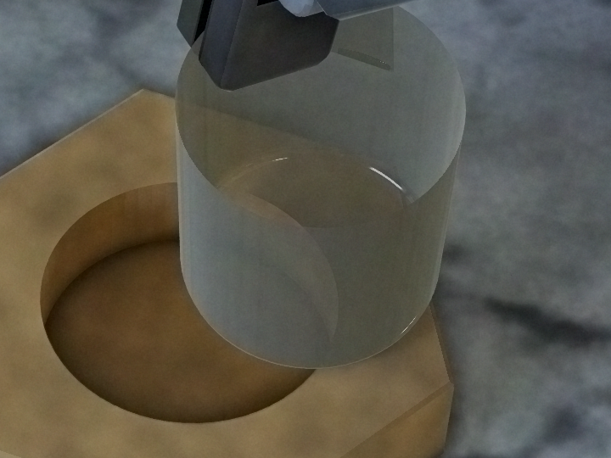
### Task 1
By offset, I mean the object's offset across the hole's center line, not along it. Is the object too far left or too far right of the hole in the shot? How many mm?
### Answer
Right, 19.6 mm
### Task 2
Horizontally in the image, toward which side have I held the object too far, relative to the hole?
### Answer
The right.
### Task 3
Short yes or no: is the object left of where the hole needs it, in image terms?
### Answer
No
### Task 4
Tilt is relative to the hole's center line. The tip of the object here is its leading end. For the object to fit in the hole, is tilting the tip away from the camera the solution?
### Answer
No
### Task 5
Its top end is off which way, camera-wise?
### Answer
Toward the camera.
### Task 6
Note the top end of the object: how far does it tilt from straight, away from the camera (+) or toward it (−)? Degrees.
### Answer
-6°
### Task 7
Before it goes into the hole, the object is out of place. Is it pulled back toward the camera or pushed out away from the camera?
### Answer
Pushed out
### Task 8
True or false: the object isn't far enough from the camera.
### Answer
False
